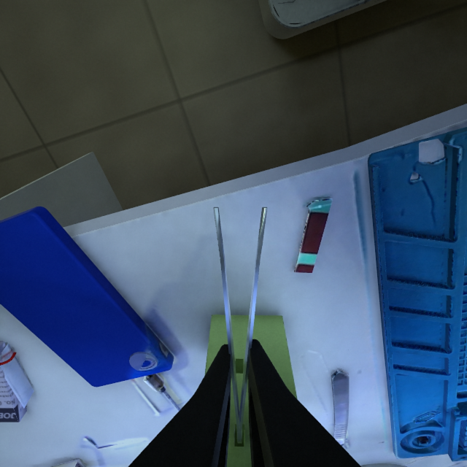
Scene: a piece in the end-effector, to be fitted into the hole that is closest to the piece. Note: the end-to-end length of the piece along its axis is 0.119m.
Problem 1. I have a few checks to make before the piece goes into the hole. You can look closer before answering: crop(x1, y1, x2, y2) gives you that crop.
crop(190, 367, 290, 467)
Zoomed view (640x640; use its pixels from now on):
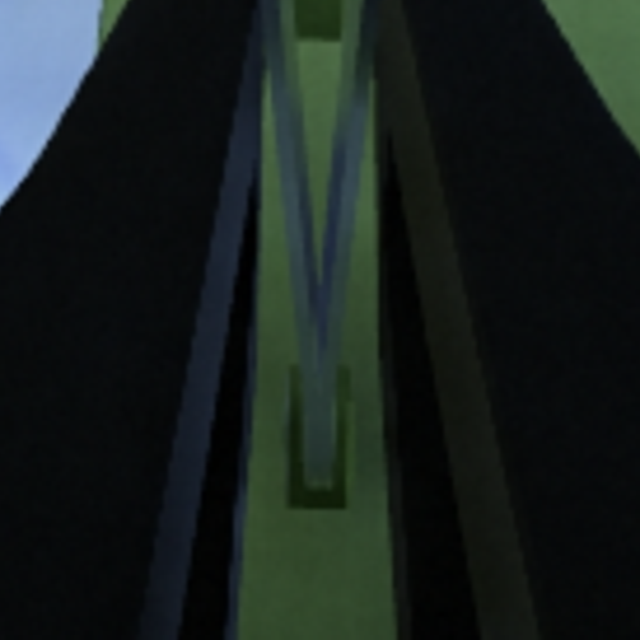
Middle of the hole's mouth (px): (318, 435)
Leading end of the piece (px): (318, 451)
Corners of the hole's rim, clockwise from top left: (283, 365), (353, 366), (356, 509), (281, 508)
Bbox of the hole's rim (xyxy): [281, 365, 356, 509]
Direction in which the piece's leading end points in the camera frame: [0.01, 0.84, 0.54]

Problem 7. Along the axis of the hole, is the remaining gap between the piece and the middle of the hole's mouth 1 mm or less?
Yes
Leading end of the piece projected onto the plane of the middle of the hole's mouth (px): (318, 458)
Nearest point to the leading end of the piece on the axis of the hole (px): (318, 428)

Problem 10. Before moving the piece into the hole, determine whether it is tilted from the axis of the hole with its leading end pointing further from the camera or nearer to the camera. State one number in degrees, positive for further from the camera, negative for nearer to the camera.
4

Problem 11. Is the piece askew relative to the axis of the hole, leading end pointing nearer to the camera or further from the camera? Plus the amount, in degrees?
4° further

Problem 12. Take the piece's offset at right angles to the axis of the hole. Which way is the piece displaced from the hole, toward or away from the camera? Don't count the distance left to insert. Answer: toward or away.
toward
